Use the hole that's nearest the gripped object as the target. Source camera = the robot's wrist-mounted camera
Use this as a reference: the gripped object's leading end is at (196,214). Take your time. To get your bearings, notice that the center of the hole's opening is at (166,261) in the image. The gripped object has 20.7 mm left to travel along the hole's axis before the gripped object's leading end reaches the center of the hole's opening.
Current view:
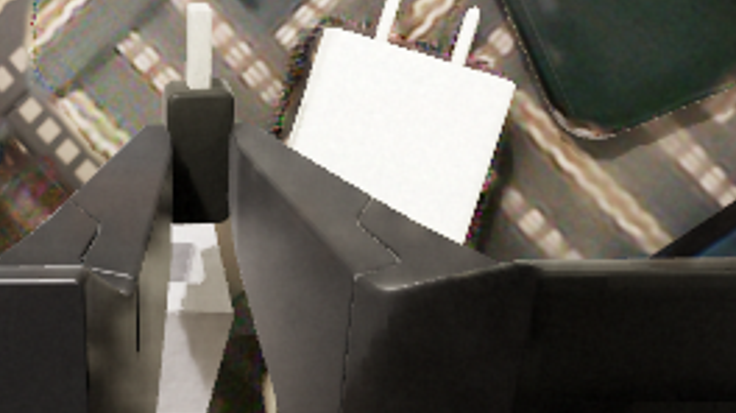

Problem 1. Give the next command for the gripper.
Tilt the gripped object's tail end 10° right and 7° to the near side, pivoting on its leading end. Move the gripped object 0.0034 m left and 0.0086 m to the far side. Then slide it straight in.

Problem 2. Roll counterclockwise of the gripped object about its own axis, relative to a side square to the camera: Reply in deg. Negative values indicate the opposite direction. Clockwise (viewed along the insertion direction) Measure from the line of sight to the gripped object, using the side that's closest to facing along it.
10
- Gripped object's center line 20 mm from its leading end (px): (198,107)
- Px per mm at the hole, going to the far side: 3.8
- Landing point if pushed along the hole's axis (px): (176,300)
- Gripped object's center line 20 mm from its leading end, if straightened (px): (218,118)
